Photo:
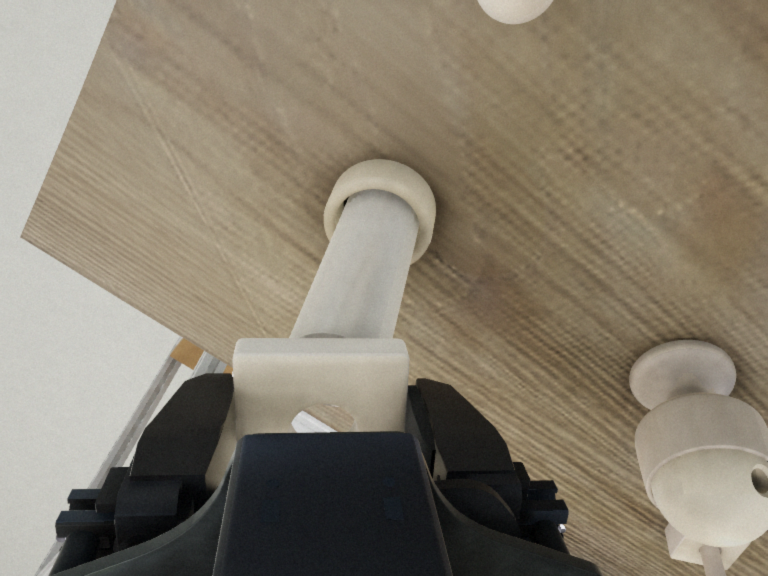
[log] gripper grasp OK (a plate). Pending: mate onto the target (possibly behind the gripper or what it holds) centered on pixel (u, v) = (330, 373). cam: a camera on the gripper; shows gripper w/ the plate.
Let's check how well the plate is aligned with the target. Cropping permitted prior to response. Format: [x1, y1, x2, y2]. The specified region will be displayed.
[170, 250, 460, 540]
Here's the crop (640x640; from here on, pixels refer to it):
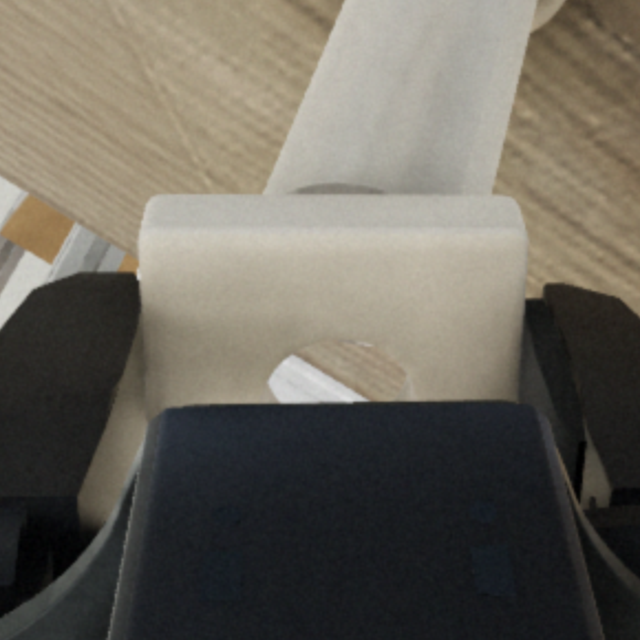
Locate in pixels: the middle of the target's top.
[355, 272]
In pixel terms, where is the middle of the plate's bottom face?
[334, 358]
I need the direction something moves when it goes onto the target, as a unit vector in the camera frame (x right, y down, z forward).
[0.15, -0.60, 0.78]
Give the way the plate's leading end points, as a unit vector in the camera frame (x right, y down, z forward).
[-0.10, -0.37, 0.92]
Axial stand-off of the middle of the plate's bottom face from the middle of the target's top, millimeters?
13 mm
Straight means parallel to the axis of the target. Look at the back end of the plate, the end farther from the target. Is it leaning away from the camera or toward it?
Toward it
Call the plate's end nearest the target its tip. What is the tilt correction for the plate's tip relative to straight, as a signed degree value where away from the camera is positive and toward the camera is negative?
-19°
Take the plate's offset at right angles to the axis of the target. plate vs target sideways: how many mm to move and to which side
1 mm, left
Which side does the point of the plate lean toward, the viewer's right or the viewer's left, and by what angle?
The viewer's left, 10°
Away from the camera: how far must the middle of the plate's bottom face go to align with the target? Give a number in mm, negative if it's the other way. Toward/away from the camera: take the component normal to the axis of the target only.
-2
